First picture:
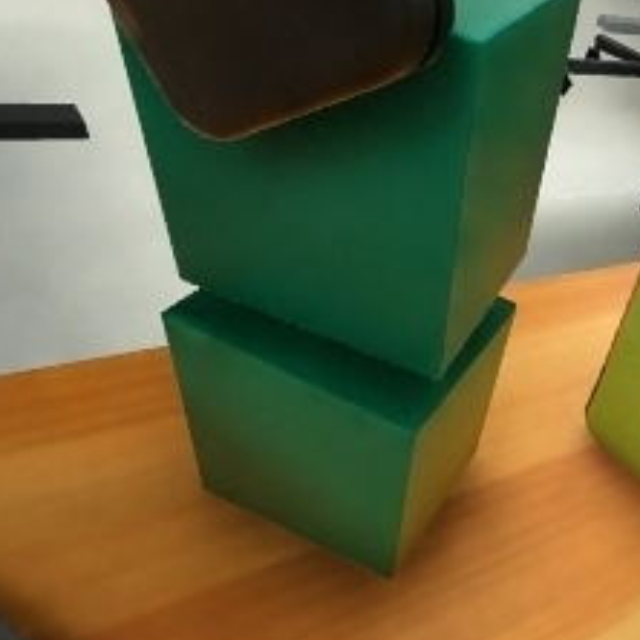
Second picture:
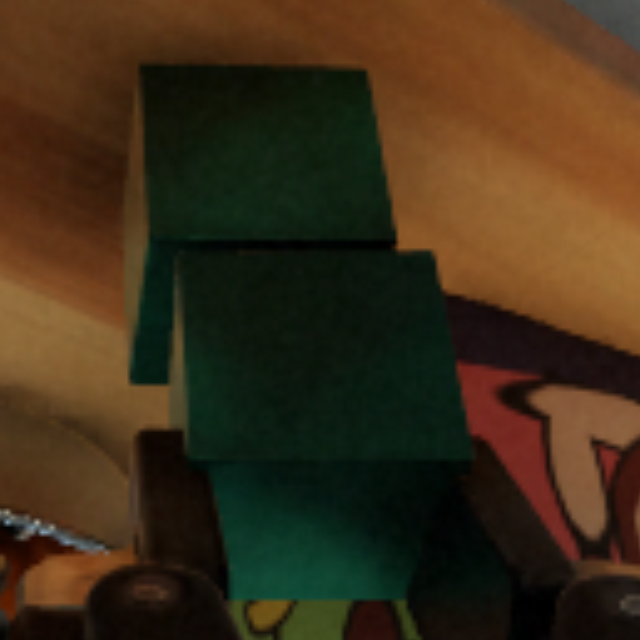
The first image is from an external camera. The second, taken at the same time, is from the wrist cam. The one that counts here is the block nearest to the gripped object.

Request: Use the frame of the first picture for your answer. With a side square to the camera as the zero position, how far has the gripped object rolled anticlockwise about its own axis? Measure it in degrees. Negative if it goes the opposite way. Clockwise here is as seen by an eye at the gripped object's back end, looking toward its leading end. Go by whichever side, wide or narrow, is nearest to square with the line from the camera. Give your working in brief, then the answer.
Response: Across its leading end, its midline runs from (260, 222) to (487, 312)
Square to the camera, that would run from (239, 250) to (494, 282)
So it's rolled about 26° clockwise
Answer: -26
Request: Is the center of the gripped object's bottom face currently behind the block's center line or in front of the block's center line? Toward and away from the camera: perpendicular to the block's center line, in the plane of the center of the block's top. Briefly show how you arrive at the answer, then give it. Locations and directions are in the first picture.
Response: The first picture: leading end at (373, 267), block at (361, 306)
The second picture: leading end at (292, 331), block at (255, 318)
Let g be the gap along the axis, d the offset away from the first picture's camera, and s the offset to the right in the first picture
s ≈ 1.2 mm
In the first picture it looks 4.6 mm out along the axis: 0.81 g + 0.58 d - 0.01 s = 4.6
In the second picture it looks 4.3 mm across the axis (right is positive): 0.96 d + 0.28 s = 4.3
Solving: g = 2.7 mm, d = 4.1 mm
Answer: behind
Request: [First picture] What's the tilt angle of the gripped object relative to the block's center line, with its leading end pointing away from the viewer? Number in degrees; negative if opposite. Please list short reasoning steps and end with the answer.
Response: Leading end at (373, 267)
10 mm back along its center line: (375, 180)
If it were straight, that would be at (379, 182)
The difference has a component of 0.3 px away from the viewer
At about 4.67 px/mm, that's 0.3 / 4.67 = 0.1 mm
Its back end leans asin(0.1 / 10) = 1° that way, so its leading end points toward the viewer
Answer: -1
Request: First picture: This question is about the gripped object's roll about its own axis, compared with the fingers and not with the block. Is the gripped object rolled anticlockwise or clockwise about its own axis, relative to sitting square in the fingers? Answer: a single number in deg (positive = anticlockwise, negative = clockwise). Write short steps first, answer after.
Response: Across its leading end, its midline runs from (260, 222) to (487, 312)
Square in the fingers, that would run from (262, 221) to (486, 314)
So it's rolled about 2° anticlockwise
Answer: +2
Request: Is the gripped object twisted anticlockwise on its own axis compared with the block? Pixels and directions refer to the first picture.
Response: yes
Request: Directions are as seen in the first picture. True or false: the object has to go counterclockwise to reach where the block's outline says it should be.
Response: False.
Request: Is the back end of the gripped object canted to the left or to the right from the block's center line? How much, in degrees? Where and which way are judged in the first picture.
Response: left, 3°
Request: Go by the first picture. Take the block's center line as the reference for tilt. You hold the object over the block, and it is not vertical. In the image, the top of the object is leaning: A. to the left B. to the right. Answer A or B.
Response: A
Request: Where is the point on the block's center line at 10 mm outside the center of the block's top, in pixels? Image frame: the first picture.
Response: (365, 225)
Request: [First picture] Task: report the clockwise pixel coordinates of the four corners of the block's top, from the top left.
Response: (155, 311), (320, 207), (520, 302), (414, 435)
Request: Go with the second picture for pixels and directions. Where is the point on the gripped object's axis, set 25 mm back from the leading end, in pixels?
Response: (312, 503)
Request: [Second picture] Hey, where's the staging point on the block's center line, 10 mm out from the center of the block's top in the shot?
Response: (262, 384)
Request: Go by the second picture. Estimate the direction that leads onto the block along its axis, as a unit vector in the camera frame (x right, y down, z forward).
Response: [0.00, -0.83, 0.56]
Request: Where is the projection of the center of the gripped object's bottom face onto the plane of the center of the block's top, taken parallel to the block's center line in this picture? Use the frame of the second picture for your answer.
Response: (290, 314)
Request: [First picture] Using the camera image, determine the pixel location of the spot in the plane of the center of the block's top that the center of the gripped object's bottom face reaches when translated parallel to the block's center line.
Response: (372, 287)
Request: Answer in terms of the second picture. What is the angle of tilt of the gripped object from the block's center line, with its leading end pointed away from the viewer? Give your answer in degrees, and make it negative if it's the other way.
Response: +3
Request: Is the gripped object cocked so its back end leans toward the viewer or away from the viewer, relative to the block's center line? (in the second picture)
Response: toward
